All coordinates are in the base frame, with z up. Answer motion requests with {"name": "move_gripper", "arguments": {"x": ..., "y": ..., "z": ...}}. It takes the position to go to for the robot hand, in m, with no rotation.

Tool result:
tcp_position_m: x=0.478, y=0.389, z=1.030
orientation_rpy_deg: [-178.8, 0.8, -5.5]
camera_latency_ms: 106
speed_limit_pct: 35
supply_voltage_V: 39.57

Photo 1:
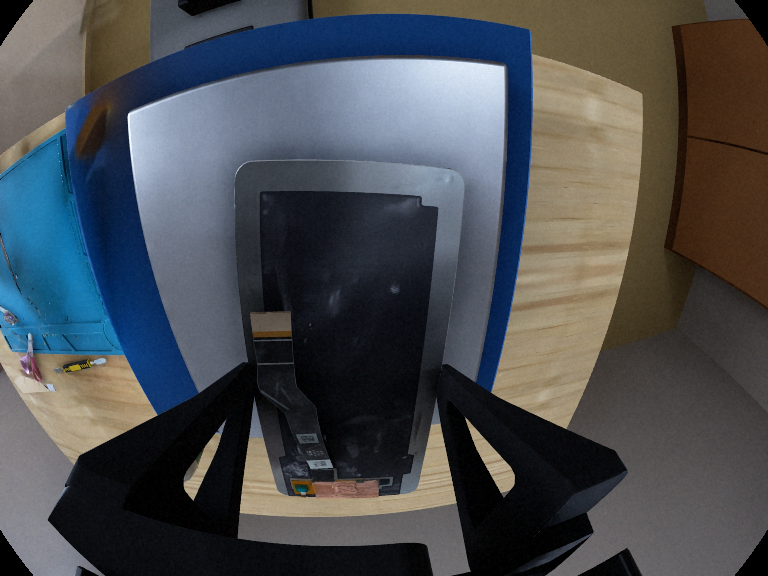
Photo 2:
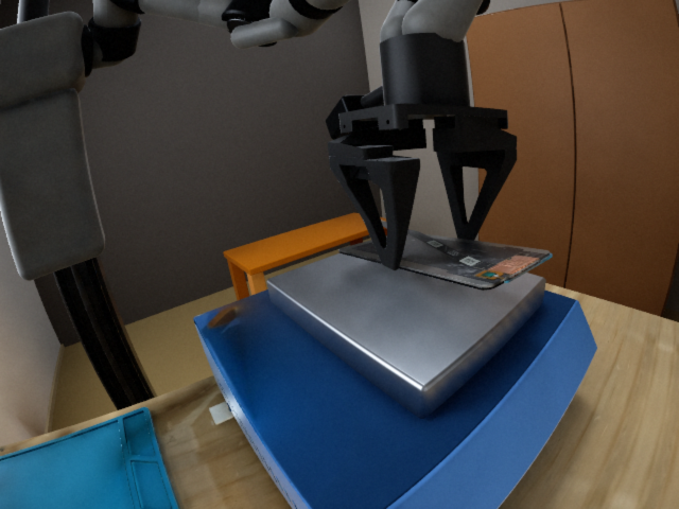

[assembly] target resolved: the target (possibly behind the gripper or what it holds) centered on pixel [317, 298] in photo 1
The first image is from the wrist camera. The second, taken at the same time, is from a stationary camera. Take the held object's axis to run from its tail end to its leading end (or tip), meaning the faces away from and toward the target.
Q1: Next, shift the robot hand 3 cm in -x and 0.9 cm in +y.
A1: {"name": "move_gripper", "arguments": {"x": 0.448, "y": 0.398, "z": 1.030}}

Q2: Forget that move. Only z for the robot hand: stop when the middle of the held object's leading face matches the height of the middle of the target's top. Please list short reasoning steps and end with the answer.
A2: Now at x=0.478, y=0.389, z=1.030
Move by x=0.000, y=0.000, z=-0.024
x: 0.478 + 0.000 = 0.478
y: 0.389 + 0.000 = 0.389
z: 1.030 - 0.024 = 1.006
So: {"name": "move_gripper", "arguments": {"x": 0.478, "y": 0.389, "z": 1.006}}
